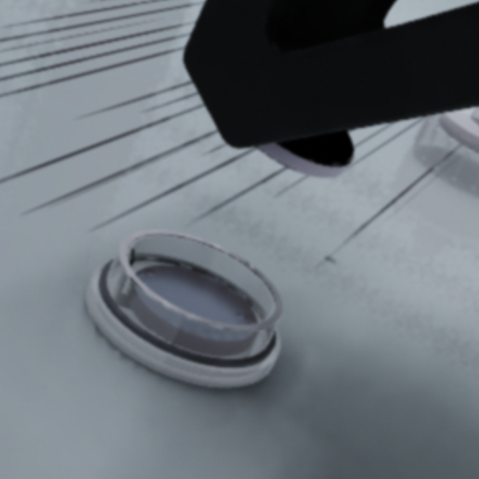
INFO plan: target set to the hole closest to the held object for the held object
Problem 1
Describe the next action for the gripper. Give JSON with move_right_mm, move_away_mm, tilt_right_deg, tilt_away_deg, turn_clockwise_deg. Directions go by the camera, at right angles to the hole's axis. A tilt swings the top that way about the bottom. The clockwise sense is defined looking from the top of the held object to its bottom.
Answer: {"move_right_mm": -1.9, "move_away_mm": 0.5, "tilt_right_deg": -9, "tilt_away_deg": 6, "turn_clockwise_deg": 0}
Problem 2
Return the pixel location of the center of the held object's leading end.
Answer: (281, 133)
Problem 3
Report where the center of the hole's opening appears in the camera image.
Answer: (202, 277)
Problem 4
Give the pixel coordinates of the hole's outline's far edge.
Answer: (215, 248)
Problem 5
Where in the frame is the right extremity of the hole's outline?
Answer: (273, 309)
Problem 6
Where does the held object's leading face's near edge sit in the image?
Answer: (267, 161)
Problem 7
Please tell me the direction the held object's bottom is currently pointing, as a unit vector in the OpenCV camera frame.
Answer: [-0.50, 0.70, 0.51]
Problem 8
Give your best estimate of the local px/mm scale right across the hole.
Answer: 6.9
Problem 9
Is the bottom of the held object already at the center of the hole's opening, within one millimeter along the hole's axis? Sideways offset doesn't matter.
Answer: no
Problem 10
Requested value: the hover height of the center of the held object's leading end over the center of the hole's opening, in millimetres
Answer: 25 mm
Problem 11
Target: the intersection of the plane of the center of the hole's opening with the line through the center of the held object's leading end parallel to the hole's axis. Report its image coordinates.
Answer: (213, 284)
